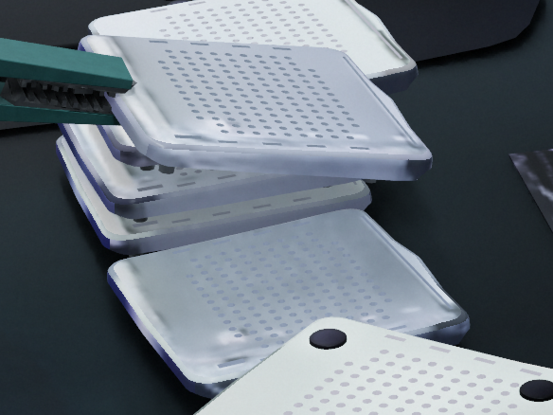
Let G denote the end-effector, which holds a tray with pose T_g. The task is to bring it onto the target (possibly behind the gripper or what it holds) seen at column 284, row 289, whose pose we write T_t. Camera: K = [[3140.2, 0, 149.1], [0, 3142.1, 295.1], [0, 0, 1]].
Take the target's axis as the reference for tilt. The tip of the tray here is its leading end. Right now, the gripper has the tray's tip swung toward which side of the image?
Left

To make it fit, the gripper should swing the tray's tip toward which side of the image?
Right

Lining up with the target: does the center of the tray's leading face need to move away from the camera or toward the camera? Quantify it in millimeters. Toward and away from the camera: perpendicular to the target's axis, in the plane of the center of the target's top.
toward, 10.3 mm

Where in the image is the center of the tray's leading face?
(239, 134)

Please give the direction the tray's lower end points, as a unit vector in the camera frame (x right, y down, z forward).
[-0.16, 0.90, 0.41]

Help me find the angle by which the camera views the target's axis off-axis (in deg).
62.5 deg

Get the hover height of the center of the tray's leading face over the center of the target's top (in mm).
65.4 mm

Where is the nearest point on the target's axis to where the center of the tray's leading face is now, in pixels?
(274, 143)

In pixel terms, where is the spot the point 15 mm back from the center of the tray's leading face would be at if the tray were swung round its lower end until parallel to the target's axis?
(237, 100)

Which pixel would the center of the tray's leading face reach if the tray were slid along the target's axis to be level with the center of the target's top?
(250, 280)
